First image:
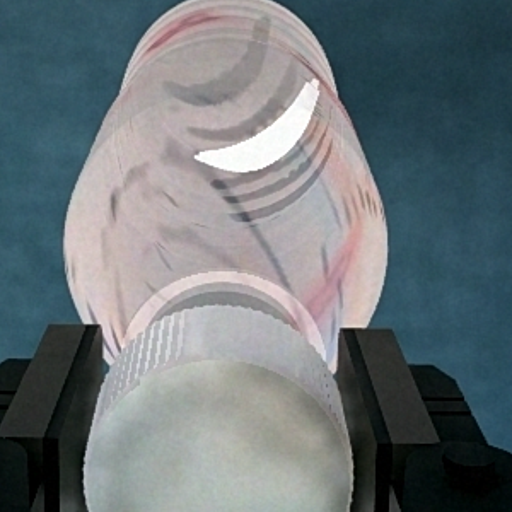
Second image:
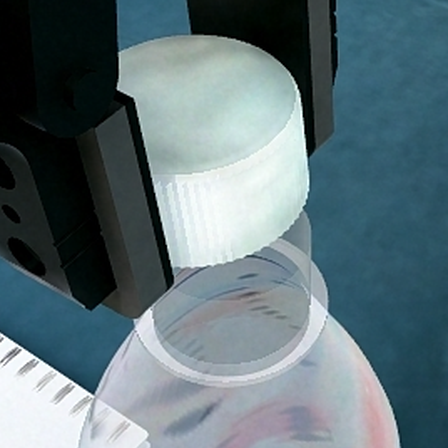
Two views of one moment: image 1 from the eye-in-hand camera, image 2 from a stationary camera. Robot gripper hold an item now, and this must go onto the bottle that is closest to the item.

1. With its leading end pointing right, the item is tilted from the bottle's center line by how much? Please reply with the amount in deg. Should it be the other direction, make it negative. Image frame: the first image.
0
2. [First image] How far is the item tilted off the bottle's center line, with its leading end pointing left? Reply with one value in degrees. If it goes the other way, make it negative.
0
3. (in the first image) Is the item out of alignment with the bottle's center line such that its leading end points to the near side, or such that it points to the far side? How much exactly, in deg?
Far side, 5°
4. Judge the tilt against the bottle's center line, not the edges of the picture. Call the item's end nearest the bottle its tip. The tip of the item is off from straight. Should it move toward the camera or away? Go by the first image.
toward
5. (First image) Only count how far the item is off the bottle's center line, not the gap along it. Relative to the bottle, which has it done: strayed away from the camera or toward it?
toward
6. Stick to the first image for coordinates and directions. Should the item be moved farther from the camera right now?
Yes
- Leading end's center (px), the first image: [219, 422]
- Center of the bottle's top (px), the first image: [222, 369]
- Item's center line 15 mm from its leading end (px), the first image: [218, 475]
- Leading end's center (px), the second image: [200, 189]
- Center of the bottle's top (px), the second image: [231, 299]
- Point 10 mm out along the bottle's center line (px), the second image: [229, 261]
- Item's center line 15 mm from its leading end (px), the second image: [187, 113]
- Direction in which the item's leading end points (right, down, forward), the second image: [-0.05, 0.69, 0.72]
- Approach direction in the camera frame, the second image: [-0.13, 0.65, 0.75]
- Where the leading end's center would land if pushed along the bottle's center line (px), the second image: [209, 288]
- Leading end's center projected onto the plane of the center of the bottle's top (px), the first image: [221, 342]
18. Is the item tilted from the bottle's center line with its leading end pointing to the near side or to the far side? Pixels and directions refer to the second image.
Near side
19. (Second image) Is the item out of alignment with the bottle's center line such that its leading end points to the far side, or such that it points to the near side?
Near side
